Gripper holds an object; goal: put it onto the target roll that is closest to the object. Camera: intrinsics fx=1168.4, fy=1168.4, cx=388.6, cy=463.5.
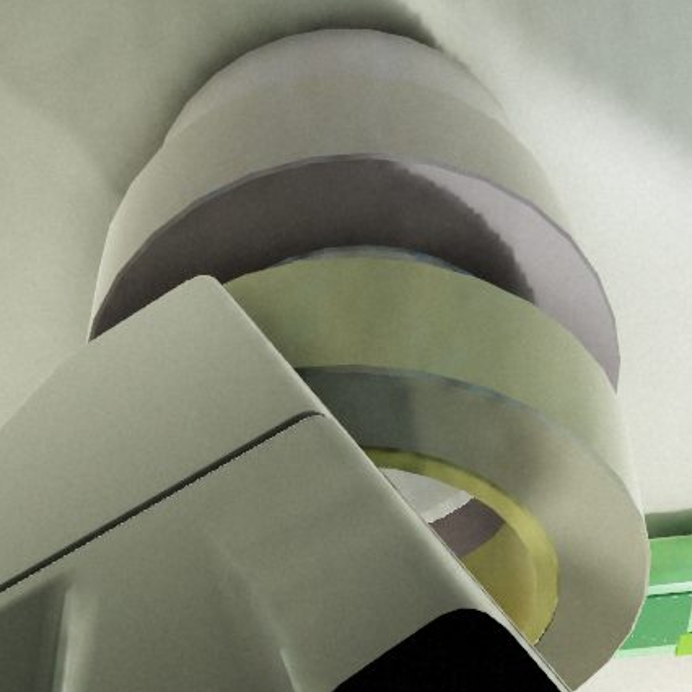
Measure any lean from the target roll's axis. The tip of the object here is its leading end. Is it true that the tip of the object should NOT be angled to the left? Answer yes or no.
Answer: no
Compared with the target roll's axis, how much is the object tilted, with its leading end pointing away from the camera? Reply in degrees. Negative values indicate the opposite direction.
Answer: -4.3
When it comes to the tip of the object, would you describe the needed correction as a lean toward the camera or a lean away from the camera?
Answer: Away
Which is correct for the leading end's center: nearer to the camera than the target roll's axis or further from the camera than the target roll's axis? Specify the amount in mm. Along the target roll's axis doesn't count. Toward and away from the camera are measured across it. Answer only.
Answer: Further, 1 mm
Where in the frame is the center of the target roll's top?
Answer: (356, 408)
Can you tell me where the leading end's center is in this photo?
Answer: (365, 474)
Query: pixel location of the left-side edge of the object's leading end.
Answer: (109, 485)
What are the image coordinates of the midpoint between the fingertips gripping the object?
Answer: (245, 406)
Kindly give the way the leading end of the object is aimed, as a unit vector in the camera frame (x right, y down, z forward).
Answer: [0.02, -0.70, 0.72]
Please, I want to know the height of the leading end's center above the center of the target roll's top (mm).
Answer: 7 mm
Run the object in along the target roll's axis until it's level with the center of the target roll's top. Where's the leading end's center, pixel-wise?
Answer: (357, 417)
